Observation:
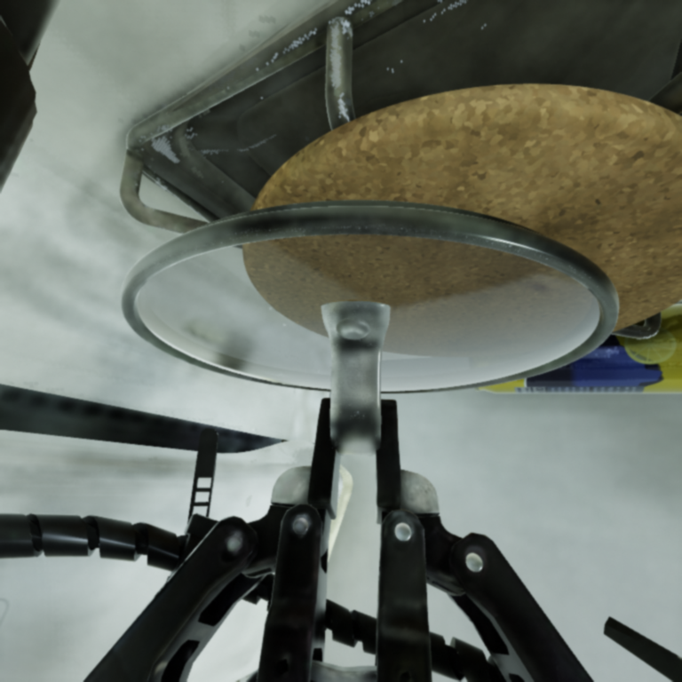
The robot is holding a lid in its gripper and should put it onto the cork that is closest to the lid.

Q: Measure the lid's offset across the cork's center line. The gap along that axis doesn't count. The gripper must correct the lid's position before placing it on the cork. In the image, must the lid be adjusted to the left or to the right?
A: To the right
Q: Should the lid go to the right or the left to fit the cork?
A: It should go to the right.
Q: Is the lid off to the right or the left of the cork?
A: It's off to the left.
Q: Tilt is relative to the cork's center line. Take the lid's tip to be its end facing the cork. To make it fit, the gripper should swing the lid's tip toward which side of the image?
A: Right
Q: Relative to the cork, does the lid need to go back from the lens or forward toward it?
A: Back from the lens, 14 mm.
